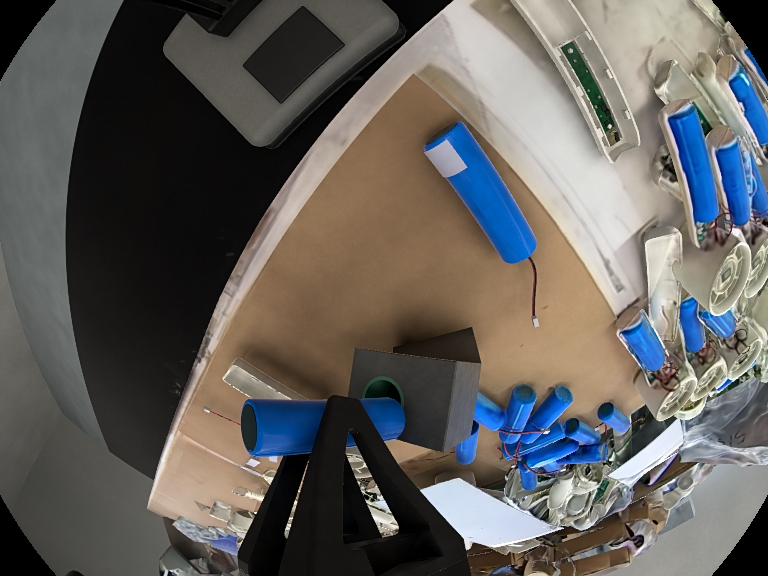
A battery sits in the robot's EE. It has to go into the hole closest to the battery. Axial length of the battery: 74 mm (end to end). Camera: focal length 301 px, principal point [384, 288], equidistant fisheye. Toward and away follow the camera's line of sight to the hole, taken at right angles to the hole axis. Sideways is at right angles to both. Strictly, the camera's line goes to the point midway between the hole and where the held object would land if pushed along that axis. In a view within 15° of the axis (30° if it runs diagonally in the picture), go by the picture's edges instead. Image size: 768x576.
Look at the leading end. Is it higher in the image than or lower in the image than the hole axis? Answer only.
lower

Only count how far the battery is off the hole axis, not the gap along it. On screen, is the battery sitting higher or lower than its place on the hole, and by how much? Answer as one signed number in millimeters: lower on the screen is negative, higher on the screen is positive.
-9.5 mm

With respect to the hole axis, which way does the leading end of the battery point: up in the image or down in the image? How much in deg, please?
down, 1.8°

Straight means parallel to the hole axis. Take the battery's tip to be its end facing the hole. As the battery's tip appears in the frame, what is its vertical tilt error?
Tip tilted down

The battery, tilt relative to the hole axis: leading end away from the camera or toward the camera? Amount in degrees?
toward, 11.1°

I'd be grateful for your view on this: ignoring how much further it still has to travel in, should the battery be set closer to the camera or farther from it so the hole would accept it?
farther

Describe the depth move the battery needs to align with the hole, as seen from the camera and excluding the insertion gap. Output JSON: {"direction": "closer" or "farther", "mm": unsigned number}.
{"direction": "farther", "mm": 4.9}
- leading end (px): [390, 418]
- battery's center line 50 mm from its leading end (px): [304, 426]
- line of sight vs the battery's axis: 44.9°
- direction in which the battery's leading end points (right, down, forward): [0.72, 0.21, 0.67]
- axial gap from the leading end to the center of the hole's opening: 1.8 mm
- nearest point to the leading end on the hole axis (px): [380, 402]
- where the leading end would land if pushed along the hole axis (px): [392, 418]
